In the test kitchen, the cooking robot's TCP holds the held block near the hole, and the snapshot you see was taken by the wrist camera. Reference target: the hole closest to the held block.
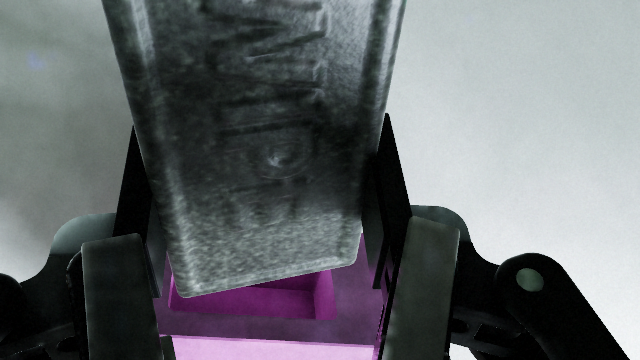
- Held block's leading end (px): (259, 237)
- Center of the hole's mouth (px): (254, 274)
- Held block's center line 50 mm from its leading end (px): (255, 112)
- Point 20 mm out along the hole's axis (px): (264, 228)
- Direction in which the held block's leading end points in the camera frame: [-0.06, 0.64, 0.77]
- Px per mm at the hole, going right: 3.2
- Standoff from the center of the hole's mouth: 20 mm
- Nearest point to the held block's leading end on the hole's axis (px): (264, 229)
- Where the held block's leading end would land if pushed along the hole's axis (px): (250, 283)
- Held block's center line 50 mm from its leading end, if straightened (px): (290, 88)
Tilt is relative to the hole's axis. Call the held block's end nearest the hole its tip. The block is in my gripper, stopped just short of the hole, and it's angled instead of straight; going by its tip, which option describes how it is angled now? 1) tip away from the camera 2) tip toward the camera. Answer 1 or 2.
1
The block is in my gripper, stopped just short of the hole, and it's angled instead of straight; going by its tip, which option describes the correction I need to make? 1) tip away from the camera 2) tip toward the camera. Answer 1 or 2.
2
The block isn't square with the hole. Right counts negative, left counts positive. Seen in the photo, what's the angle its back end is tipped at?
8°
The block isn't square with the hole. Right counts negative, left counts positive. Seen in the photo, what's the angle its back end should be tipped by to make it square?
-8°
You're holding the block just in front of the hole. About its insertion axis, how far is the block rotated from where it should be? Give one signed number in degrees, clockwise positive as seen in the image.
-11°
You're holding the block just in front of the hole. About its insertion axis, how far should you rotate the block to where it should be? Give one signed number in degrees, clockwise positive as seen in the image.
+11°
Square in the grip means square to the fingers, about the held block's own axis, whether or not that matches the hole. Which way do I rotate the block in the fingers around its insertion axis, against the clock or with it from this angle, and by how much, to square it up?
With the clock, 11°
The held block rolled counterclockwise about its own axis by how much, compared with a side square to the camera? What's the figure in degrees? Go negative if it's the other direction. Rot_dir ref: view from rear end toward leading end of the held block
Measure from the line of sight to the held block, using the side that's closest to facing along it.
10
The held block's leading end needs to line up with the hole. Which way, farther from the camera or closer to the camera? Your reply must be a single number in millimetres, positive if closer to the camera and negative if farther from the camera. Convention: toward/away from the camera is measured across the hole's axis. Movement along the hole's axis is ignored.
-4
